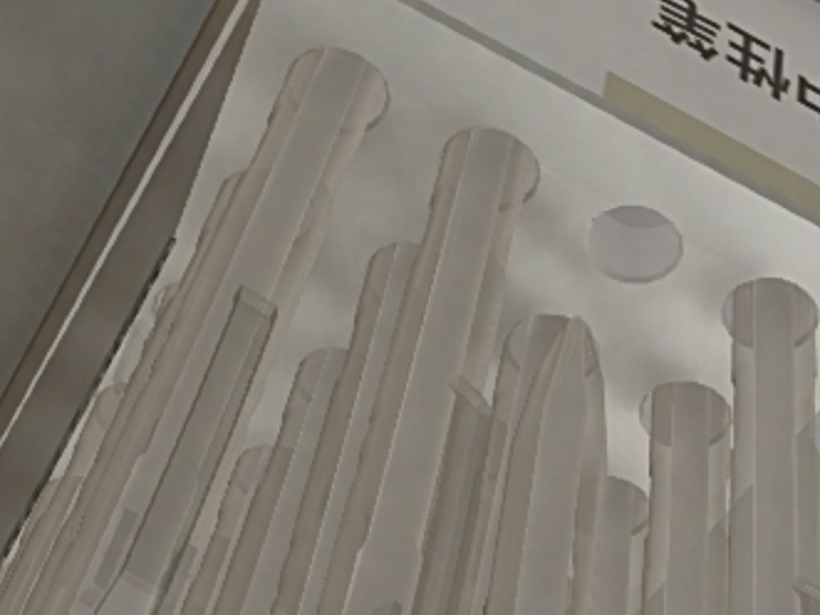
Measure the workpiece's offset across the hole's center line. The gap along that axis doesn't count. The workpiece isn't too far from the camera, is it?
No, it isn't.
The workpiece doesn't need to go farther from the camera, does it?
Yes, it does.
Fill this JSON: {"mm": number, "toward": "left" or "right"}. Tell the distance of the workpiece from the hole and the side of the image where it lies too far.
{"mm": 4, "toward": "left"}
